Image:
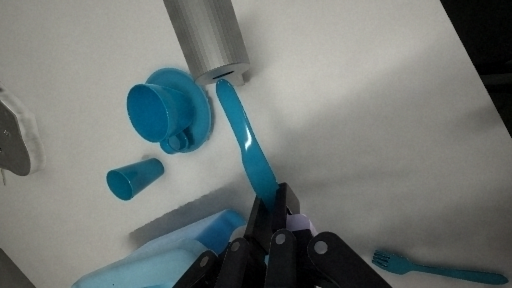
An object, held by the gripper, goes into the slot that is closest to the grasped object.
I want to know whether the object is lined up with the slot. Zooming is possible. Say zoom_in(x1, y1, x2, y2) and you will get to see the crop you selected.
zoom_in(180, 50, 280, 150)
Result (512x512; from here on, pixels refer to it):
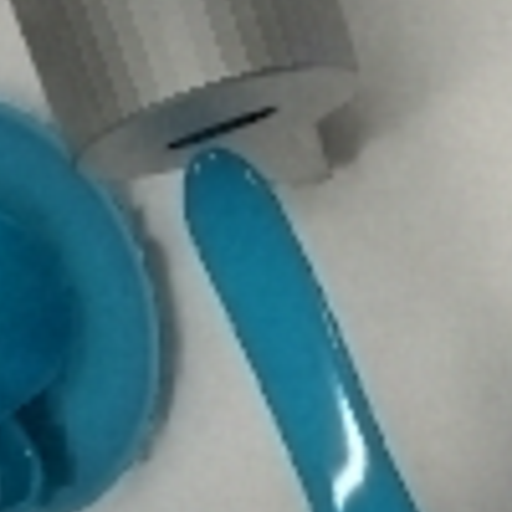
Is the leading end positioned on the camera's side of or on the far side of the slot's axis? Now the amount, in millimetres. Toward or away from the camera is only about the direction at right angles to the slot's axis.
Can't tell exactly from this view: somewhere between 2 mm to the camera's side and 10 mm to the far side. I'd look again from closer, or from another side.
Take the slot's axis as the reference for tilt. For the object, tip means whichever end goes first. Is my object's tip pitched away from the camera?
Yes.
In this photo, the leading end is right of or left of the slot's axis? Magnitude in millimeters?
3 mm left
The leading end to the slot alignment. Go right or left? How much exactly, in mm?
3 mm right
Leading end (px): x=204, y=152
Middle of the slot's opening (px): x=221, y=129
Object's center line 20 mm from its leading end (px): x=273, y=306
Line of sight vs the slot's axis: 78 degrees
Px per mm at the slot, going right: 8.3
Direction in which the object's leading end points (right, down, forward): [-0.40, -0.91, -0.11]
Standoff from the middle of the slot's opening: 2 mm
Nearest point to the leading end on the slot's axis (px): x=227, y=145
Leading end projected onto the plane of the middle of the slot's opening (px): x=198, y=136
